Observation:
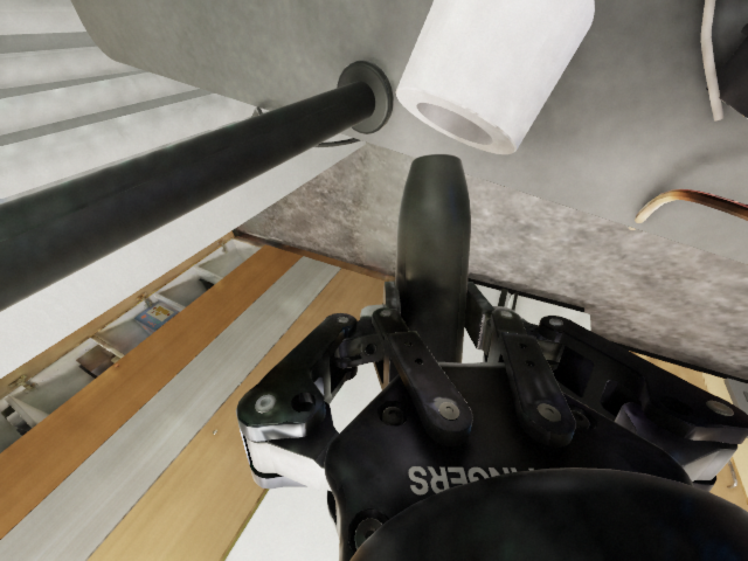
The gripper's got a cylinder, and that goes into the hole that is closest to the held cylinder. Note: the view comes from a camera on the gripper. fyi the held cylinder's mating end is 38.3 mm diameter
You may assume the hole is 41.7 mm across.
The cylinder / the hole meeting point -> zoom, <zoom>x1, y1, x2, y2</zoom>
<zoom>240, 0, 680, 440</zoom>
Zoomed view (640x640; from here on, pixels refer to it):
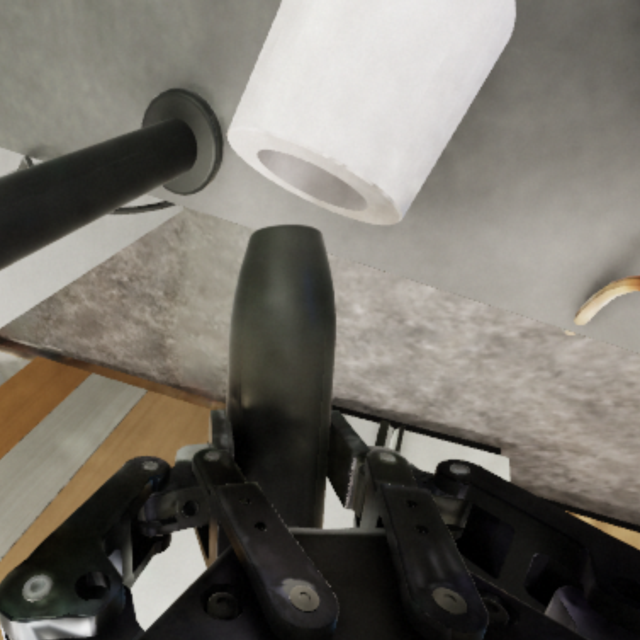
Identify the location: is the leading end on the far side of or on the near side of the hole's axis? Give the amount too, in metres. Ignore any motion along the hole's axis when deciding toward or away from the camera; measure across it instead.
Can't tell exactly from this view: somewhere between 0.009 m to the near side and 0.002 m to the far side. A closer look or another angle would help.
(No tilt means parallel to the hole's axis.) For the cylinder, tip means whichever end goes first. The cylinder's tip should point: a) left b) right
b
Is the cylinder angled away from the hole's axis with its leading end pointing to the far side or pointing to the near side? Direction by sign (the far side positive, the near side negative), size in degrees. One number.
+9
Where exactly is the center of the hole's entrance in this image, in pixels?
[311, 182]
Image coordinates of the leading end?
[285, 231]
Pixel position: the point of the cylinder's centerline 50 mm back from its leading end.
[279, 373]
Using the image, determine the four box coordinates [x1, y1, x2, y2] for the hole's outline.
[257, 149, 368, 210]
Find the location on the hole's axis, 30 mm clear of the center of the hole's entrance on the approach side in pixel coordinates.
[268, 266]
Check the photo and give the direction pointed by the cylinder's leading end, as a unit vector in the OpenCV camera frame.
[0.01, -0.98, -0.17]
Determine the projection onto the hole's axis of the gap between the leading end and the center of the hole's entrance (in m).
0.017 m
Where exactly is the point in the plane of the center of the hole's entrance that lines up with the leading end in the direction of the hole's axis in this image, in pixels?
[311, 181]
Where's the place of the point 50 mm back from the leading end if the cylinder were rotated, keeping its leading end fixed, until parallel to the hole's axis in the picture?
[223, 356]
